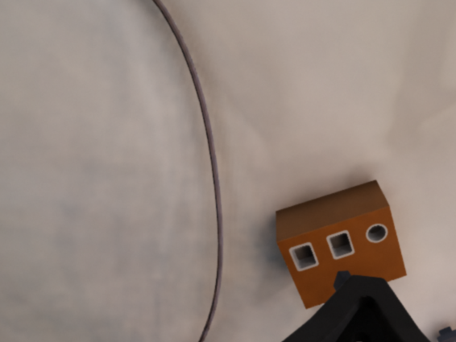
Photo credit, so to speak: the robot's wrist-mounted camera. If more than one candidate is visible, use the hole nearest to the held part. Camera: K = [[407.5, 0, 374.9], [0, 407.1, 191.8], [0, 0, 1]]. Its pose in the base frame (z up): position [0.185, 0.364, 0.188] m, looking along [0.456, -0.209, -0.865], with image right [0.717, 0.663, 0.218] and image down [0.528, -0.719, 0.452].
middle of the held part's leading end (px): (340, 278)
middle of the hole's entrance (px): (340, 245)
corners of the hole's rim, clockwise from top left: (328, 238), (346, 232), (352, 251), (335, 257)
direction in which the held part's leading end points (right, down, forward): [-0.45, -0.48, 0.76]
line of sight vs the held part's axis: 47.6°
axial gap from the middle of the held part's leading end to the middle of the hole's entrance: 20 mm
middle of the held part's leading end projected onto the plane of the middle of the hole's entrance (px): (334, 251)

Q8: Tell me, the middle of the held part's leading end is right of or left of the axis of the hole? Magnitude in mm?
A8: left, 3 mm

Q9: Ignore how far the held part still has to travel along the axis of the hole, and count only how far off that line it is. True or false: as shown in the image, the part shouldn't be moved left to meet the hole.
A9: True

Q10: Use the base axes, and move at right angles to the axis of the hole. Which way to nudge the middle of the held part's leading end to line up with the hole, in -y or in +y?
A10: +y

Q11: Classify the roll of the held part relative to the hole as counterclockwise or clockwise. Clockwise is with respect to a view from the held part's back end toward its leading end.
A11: clockwise

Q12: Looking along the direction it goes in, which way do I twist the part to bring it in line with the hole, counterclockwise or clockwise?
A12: Twist it 30.8° counterclockwise.

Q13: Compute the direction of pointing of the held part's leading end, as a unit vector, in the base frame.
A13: [-0.23, -0.11, -0.97]

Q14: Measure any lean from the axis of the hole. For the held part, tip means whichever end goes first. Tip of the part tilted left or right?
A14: Left

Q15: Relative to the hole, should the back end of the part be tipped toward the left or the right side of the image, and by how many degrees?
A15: Toward the left side, 13.2 degrees

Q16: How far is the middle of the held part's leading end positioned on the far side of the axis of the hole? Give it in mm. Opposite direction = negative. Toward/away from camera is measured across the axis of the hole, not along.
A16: 3

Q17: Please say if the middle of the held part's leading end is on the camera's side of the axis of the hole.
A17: no

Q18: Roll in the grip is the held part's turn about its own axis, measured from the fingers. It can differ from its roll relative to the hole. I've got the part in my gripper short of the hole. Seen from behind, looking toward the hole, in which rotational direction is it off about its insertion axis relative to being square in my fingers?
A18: Clockwise

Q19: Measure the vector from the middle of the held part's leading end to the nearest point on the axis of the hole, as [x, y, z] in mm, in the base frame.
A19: [-0.1, 4.5, 0.0]

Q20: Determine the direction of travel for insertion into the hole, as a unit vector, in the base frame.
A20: [0.00, 0.00, -1.00]
